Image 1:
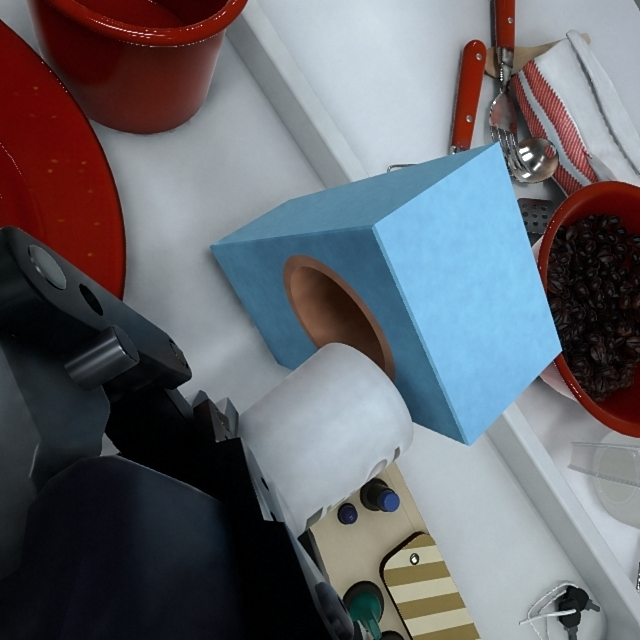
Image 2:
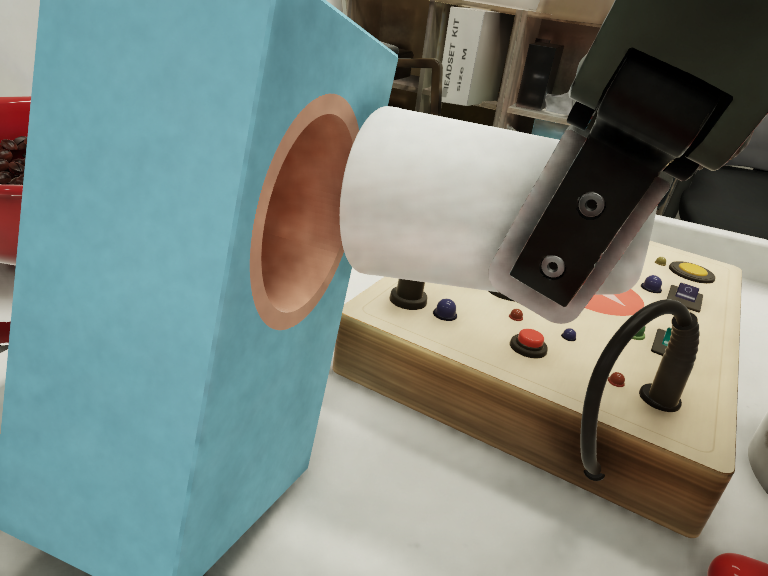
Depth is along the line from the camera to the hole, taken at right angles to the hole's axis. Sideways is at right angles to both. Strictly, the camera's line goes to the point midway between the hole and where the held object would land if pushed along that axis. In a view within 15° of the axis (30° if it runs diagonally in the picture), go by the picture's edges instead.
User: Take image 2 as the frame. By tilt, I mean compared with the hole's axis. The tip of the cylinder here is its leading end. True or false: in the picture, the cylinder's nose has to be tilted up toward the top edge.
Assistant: True
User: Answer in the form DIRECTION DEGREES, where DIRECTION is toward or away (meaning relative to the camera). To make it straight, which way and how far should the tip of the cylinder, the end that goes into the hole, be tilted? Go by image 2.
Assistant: toward 6
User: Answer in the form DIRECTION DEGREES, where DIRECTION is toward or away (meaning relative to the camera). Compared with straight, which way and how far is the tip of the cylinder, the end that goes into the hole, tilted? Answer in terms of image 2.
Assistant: away 6
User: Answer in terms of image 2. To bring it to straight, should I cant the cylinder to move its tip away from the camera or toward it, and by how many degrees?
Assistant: Tip toward the camera, 6°
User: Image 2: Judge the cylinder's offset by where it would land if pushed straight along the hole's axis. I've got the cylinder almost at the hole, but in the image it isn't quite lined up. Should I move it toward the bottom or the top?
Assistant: bottom
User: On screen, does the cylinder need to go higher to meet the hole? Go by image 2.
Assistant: No
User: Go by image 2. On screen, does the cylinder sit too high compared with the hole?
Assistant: Yes
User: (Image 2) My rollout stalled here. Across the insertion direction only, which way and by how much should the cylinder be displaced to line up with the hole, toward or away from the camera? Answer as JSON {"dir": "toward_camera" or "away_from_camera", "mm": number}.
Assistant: {"dir": "toward_camera", "mm": 24.3}
